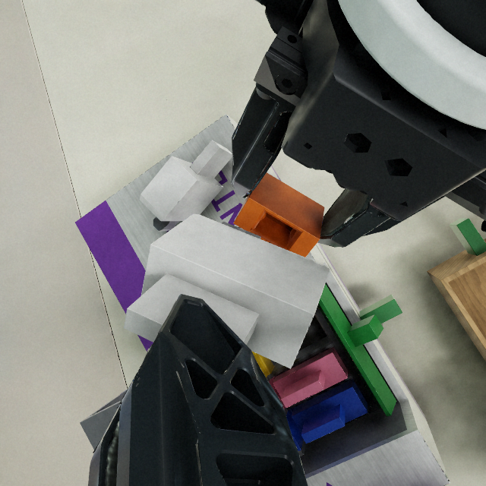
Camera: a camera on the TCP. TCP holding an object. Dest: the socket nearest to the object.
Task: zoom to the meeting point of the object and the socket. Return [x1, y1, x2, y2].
[170, 80, 430, 340]
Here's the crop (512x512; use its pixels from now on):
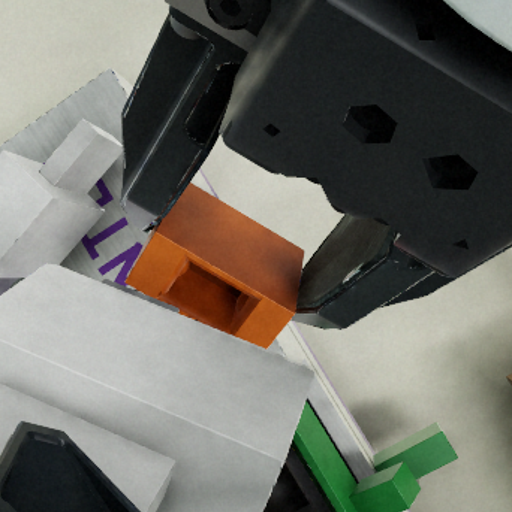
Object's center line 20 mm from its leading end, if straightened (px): (111, 375)
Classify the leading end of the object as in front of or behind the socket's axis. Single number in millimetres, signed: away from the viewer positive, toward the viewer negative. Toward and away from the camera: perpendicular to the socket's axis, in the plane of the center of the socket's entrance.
-7.5
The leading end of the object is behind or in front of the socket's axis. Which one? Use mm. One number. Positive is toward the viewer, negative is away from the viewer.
+7.5
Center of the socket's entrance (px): (208, 297)
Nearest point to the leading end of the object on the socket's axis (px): (187, 361)
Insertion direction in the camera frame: [0.23, -0.53, 0.81]
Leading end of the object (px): (141, 307)
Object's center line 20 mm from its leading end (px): (97, 353)
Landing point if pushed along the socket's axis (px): (167, 247)
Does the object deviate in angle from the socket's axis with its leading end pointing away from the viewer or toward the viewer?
Away
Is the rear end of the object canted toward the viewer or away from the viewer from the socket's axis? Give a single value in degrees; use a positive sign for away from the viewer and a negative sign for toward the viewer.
-8
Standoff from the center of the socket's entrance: 22.4 mm
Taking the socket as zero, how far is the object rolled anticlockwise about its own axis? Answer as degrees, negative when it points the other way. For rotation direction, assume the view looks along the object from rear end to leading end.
+14
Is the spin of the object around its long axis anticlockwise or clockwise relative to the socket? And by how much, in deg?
14 degrees anticlockwise
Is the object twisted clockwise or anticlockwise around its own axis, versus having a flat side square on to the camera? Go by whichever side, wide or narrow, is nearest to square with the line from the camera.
Anticlockwise
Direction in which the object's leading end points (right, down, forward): [0.33, -0.37, 0.87]
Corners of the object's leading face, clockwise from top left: (113, 277), (179, 304), (169, 336), (104, 309)
